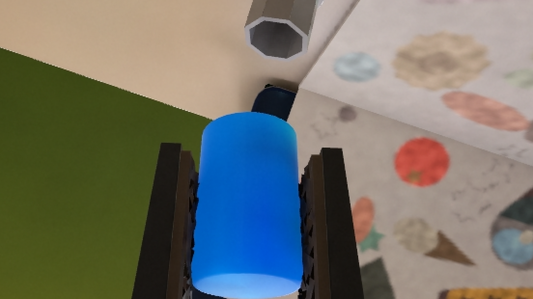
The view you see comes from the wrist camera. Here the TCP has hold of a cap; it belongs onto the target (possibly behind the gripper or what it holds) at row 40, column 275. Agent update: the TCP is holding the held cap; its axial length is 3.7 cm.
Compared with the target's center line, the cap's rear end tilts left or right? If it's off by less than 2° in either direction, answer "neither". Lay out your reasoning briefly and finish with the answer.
Leading end at (249, 138)
30 mm back along its center line: (247, 254)
If it were straight, that would be at (218, 253)
The difference has a component of 28.0 px right
At about 4.49 px/mm, that's 28.0 / 4.49 = 6.2 mm
Its rear end leans asin(6.2 / 30) = 12° that way, so its leading end points left
Answer: Right
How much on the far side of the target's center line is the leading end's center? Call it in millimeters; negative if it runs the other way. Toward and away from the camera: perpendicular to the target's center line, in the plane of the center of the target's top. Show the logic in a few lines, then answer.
Leading end at (249, 138), target at (275, 40)
Gap along the axis ≈ 29.9 mm
Pushed straight on, it lands at (274, 47)
Its miss has a component of 7.2 px away from the camera
Scale that way ≈ 2.25 px/mm
Offset = 7.2 / 2.25 = 3.2 mm
Answer: 3.2
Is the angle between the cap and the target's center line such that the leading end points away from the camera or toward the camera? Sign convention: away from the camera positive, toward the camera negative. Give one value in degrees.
6
